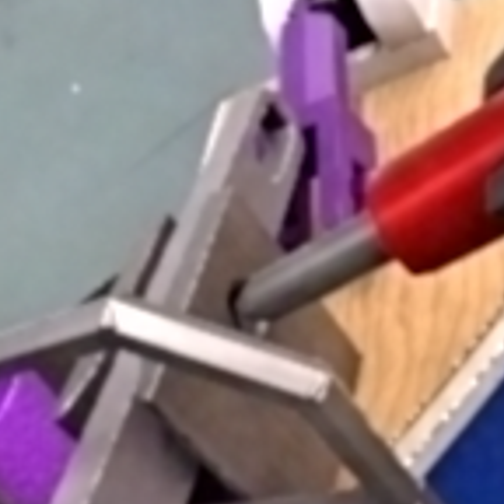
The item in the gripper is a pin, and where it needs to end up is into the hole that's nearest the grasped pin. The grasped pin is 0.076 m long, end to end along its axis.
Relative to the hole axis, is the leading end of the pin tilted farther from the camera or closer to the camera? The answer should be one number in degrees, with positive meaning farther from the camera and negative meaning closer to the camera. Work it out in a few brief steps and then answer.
If it were straight, the pin would be seen about 57° from end-on
It's seen about 50° from end-on
Its rear end leans 57 - 50 = 7° closer to the camera, so its leading end points farther from the camera
So: 7

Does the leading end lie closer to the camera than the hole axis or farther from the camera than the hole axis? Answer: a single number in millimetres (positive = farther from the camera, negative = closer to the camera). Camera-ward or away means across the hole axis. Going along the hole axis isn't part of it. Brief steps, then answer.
Leading end at x=245, y=310, hole at x=247, y=309
Gap along the axis ≈ 4.1 mm
Pushed straight in, it lands at x=226, y=315
Its miss has a component of 21.8 px closer to the camera
Scale that way ≈ 3.25 px/mm
Offset = 21.8 / 3.25 = 6.7 mm
So: -6.7

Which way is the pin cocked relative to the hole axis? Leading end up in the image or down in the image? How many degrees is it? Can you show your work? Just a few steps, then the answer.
Leading end at x=245, y=310
30 mm back along its center line: x=384, y=234
If it were straight, that would be at x=407, y=264
The difference has a component of 35.5 px up in the image
At about 6.87 px/mm, that's 35.5 / 6.87 = 5.2 mm
Its rear end leans asin(5.2 / 30) = 10° that way, so its leading end points down in the image
So: 10 degrees down
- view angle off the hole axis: 57 degrees
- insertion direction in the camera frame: [-0.74, 0.24, 0.63]
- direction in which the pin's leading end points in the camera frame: [-0.60, 0.39, 0.70]
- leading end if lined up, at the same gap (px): x=266, y=304
